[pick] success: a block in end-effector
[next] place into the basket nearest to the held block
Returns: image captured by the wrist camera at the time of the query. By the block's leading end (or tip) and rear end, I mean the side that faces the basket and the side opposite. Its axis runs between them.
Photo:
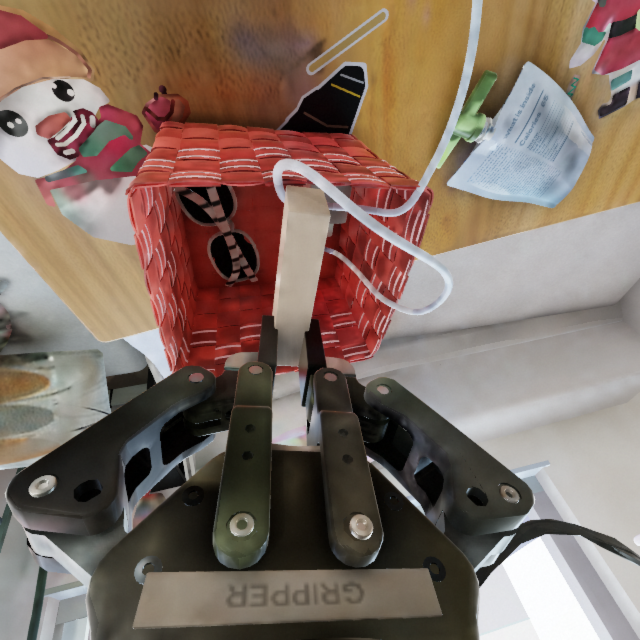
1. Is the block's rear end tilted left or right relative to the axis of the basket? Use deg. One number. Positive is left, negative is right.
6.8
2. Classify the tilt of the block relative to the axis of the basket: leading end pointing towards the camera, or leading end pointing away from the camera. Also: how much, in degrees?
7.9 degrees away
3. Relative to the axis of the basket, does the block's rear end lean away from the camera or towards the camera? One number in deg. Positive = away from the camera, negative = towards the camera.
-7.9
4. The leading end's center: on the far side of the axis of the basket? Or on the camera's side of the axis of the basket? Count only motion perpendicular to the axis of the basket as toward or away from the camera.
camera's side
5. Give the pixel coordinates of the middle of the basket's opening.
(286, 292)
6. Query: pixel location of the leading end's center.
(293, 269)
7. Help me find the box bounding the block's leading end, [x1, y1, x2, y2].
[270, 184, 323, 332]
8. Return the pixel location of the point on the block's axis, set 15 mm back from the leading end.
(295, 287)
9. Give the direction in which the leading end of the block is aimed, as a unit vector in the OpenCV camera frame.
[-0.10, -0.63, 0.77]
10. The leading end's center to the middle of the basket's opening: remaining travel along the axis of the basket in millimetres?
18.7 mm
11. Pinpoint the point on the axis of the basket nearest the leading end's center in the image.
(292, 316)
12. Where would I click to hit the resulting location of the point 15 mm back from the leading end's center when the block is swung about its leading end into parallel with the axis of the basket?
(300, 290)
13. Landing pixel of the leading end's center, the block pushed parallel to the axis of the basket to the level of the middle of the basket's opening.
(286, 245)
